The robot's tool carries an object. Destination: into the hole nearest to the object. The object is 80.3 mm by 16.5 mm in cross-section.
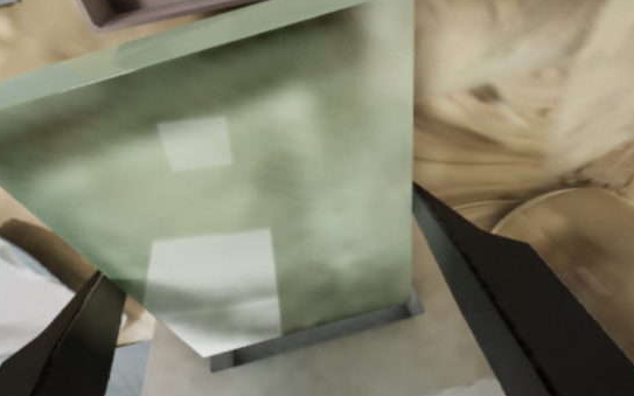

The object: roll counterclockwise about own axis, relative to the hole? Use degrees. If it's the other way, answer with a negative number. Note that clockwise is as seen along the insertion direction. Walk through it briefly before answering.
Across its leading end, its midline runs from [203, 334] to [402, 280]
Matched to the hole, that would run from [203, 336] to [401, 279]
So it's rolled about 1° clockwise
So: -1
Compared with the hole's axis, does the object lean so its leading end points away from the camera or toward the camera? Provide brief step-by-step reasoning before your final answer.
If it were straight, the object would be seen about 28° from end-on
It's seen about 25° from end-on
Its back end leans 28 - 25 = 3° toward the camera, so its leading end points away from the camera
So: Away
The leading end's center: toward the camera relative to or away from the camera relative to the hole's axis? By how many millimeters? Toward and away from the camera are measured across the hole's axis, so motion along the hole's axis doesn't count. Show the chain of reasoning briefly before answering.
Leading end at [302, 308], hole at [312, 318]
Gap along the axis ≈ 3.9 mm
Pushed straight in, it lands at [304, 312]
Its miss has a component of 8.4 px away from the camera
Scale that way ≈ 2.59 px/mm
Offset = 8.4 / 2.59 = 3.2 mm
So: Away, 3.2 mm
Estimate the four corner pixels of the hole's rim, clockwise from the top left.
[212, 322], [403, 268], [426, 312], [210, 373]
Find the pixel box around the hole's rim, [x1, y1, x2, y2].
[210, 268, 426, 373]
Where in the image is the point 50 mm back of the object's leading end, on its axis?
[267, 235]
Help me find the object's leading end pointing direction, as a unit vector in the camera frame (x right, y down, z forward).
[0.23, 0.76, 0.61]
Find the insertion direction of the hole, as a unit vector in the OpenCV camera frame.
[0.23, 0.80, 0.55]
